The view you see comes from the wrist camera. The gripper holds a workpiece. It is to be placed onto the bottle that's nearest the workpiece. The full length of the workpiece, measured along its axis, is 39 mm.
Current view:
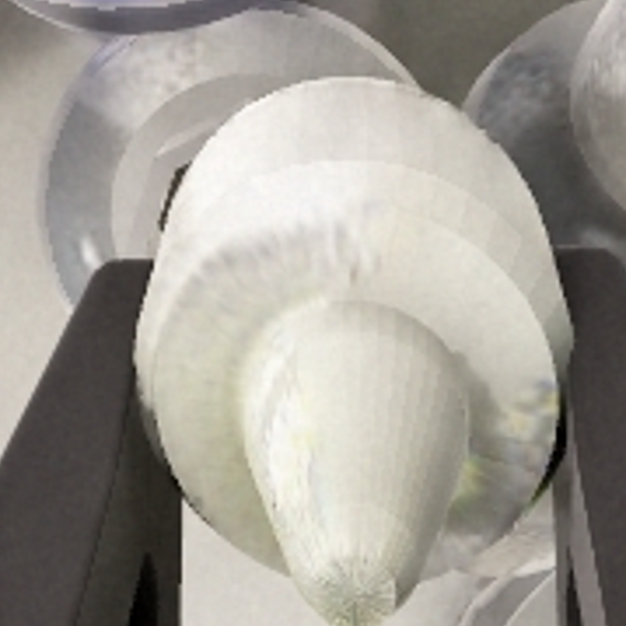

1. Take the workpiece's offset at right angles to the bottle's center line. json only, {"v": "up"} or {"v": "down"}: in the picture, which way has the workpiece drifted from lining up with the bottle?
{"v": "up"}
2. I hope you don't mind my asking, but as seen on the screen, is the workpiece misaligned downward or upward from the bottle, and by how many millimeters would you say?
Upward, 1.4 mm
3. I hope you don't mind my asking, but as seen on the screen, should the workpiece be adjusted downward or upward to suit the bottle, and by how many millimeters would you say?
Downward, 1.4 mm
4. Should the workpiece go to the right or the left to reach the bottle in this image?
The left
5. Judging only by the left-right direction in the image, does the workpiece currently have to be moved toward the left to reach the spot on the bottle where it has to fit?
Yes
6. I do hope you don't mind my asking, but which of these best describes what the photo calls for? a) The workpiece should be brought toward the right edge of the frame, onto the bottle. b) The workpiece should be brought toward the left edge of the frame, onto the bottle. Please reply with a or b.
b
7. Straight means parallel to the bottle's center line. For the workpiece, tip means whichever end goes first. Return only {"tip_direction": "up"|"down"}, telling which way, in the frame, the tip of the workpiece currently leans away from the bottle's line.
{"tip_direction": "up"}
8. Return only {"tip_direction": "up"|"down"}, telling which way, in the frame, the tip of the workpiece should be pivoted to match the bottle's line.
{"tip_direction": "down"}
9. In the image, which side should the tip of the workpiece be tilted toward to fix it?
Left
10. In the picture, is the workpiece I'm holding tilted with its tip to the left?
No
